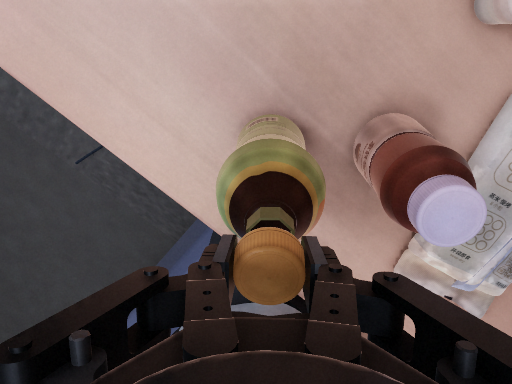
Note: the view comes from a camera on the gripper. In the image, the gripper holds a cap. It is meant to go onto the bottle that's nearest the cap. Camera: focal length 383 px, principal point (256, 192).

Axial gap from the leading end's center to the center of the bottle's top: 20.8 mm

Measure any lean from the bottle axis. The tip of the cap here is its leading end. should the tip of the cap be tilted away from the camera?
yes
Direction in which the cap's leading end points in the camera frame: [0.04, -0.43, 0.90]
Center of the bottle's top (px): (270, 239)
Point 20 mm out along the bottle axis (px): (269, 260)

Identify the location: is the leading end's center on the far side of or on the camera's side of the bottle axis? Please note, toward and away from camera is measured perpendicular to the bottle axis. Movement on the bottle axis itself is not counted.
Camera's side

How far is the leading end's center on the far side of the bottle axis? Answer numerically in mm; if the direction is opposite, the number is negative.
-3.1
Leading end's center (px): (269, 255)
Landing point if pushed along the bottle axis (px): (269, 234)
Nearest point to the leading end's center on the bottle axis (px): (269, 261)
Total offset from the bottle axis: 3.1 mm
